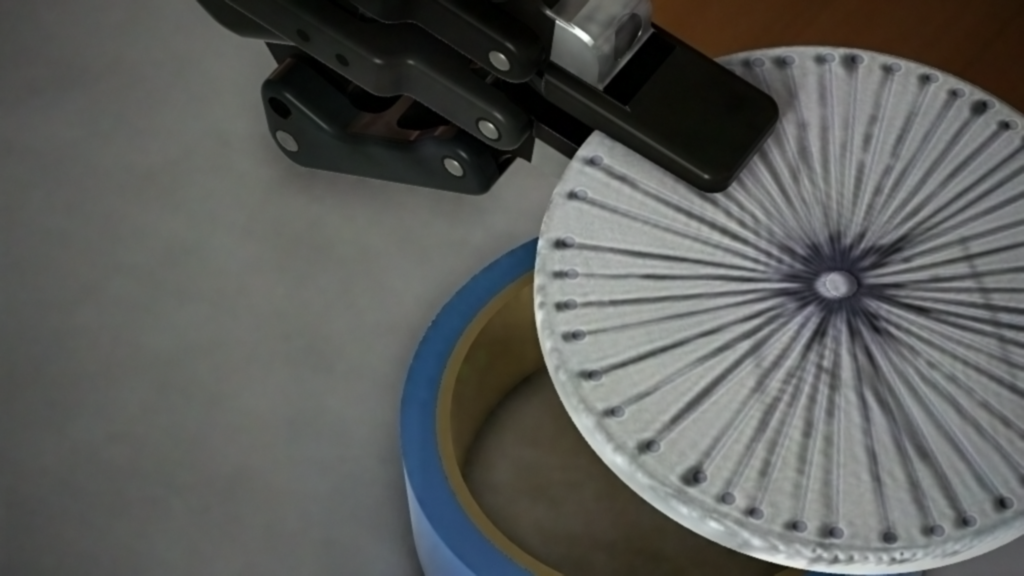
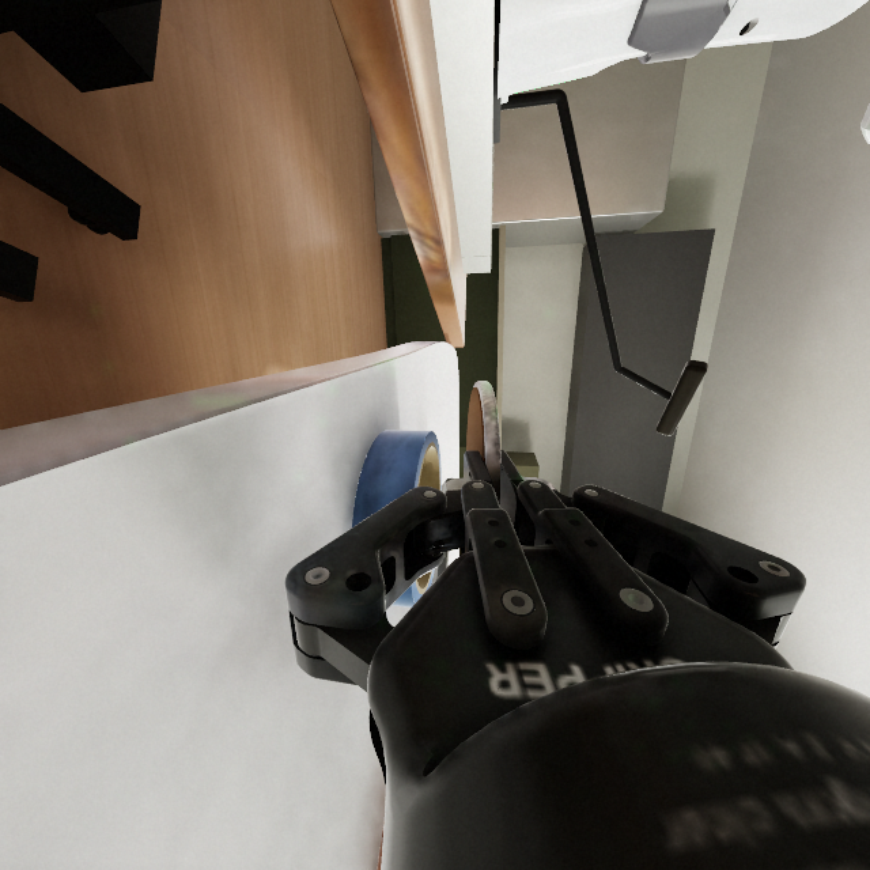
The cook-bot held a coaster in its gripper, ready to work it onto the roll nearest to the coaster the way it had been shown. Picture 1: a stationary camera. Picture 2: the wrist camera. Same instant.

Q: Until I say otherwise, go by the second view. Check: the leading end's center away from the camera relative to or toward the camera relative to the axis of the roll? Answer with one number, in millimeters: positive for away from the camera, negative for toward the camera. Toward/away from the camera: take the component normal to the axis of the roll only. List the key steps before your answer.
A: The second view: leading end at (472, 468), roll at (429, 513)
The first view: leading end at (834, 308), roll at (670, 413)
Let g be the gap along the axis, d the offset away from the second view's camera, and s the offset downward in the second view
s ≈ -27.2 mm
In the second view it looks 23.6 mm out along the axis: 0.99 g + 0.16 d + 0.01 s = 23.6
In the first view it looks 17.7 mm out along the axis: 0.59 g - 0.71 d - 0.38 s = 17.7
Solving: g = 22.7 mm, d = 8.5 mm
Answer: 8.5
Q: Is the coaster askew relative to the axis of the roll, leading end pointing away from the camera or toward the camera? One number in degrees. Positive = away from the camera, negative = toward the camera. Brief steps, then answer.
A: If it were straight, the coaster would be seen about 87° from end-on
It's seen about 96° from end-on
Its back end leans 96 - 87 = 9° away from the camera, so its leading end points toward the camera
Answer: -9
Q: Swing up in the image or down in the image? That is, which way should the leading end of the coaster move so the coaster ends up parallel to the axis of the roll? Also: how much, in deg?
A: up, 2 degrees
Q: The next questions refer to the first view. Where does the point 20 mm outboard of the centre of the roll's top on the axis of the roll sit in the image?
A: (669, 344)
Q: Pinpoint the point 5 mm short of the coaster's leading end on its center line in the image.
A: (838, 292)
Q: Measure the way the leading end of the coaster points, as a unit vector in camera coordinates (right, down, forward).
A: [-0.05, 0.54, 0.84]
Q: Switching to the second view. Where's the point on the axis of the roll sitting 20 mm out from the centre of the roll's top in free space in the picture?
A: (465, 516)
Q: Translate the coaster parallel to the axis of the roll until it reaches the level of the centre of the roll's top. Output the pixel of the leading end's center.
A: (434, 466)
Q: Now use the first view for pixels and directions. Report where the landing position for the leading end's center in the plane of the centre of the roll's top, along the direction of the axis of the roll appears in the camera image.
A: (828, 388)
